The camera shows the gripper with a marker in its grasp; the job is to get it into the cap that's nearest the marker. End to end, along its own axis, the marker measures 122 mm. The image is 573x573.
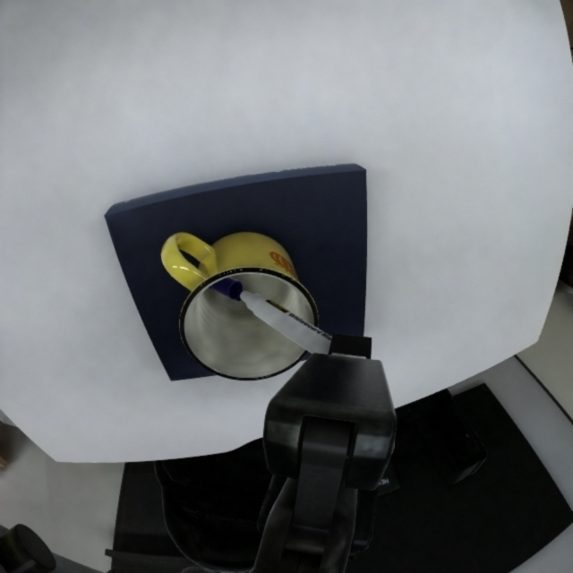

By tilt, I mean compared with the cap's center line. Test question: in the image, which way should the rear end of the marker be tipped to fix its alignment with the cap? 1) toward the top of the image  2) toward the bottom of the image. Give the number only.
1

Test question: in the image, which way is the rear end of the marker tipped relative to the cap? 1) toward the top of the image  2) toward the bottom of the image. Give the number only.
2

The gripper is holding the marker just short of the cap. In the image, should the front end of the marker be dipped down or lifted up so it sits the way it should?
down

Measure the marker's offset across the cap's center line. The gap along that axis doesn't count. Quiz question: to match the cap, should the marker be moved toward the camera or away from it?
Away from it

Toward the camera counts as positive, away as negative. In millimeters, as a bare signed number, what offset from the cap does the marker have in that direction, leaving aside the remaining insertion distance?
4.7

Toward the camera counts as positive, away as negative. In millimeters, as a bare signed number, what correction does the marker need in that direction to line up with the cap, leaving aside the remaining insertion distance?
-4.7

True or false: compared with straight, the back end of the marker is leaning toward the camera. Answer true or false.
true

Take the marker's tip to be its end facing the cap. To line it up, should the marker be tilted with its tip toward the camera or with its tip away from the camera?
Tilt it 6° with its tip toward the camera.
